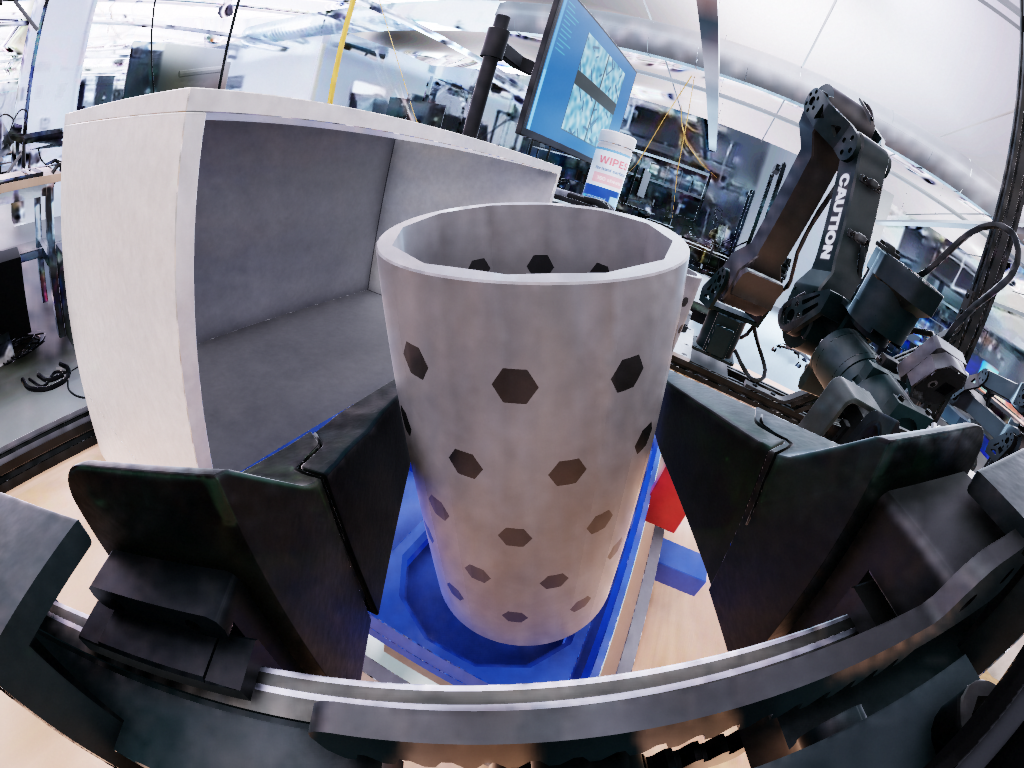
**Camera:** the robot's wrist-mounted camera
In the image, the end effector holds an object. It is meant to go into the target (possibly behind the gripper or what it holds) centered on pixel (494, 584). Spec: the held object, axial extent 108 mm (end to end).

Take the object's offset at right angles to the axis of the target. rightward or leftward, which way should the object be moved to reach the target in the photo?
leftward

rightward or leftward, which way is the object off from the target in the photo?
rightward

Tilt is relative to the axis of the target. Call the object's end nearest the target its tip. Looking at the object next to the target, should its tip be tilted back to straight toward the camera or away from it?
Its tip should be tilted back toward the camera.

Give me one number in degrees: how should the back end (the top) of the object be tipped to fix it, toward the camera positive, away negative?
-10°

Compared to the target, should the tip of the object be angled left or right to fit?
Left.

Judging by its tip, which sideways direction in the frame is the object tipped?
Right

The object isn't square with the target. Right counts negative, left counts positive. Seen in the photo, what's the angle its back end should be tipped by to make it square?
-12°
